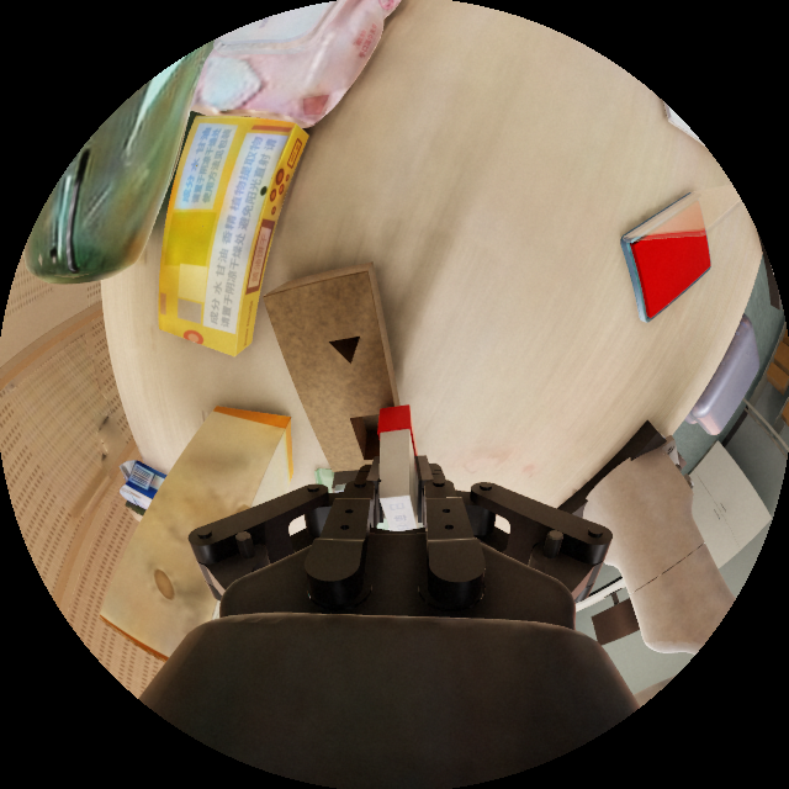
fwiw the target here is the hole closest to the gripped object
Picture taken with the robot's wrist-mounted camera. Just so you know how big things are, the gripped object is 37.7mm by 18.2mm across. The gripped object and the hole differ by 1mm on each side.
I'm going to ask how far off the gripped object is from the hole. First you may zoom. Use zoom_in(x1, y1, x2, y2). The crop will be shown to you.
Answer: zoom_in(290, 400, 510, 620)
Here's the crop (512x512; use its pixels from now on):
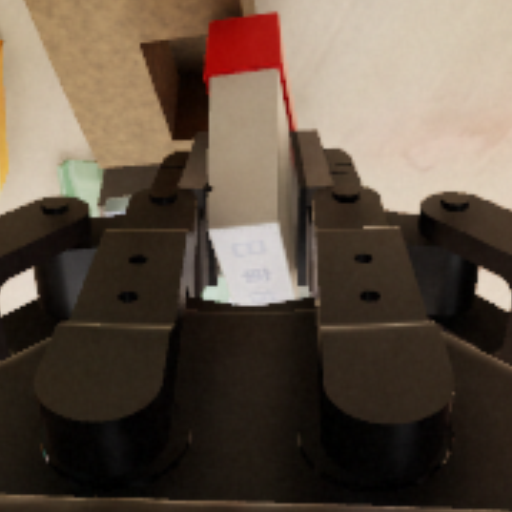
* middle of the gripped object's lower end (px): (255, 73)
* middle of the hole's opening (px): (191, 92)
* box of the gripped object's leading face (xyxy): [208, 10, 297, 128]
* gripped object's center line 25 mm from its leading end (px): (255, 137)
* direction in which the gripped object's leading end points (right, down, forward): [0.01, -0.50, 0.86]
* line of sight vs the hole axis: 44°
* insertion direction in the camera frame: [0.00, -0.56, 0.83]
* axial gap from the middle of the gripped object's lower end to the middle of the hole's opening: 4 mm
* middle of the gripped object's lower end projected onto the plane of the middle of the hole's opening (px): (254, 64)
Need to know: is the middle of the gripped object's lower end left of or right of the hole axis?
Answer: right
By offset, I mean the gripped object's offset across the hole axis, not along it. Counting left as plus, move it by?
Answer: 18 mm
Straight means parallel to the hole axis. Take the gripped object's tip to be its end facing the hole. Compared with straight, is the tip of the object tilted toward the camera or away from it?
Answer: The tip is tilted 4° away from the camera.
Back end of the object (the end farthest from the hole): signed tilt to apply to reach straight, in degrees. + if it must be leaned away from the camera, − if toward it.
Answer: 4°
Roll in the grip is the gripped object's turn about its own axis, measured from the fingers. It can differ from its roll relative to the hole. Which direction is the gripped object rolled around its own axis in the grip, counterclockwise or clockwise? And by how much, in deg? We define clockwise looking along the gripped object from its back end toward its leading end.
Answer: 8° counterclockwise
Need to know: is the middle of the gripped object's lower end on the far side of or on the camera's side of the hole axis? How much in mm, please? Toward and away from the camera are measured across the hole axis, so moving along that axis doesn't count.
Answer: 11 mm to the camera's side
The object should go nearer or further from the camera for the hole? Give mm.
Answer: Further, 11 mm.
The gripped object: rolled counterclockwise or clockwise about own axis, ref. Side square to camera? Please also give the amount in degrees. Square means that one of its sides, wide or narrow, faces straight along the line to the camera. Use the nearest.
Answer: 9° counterclockwise
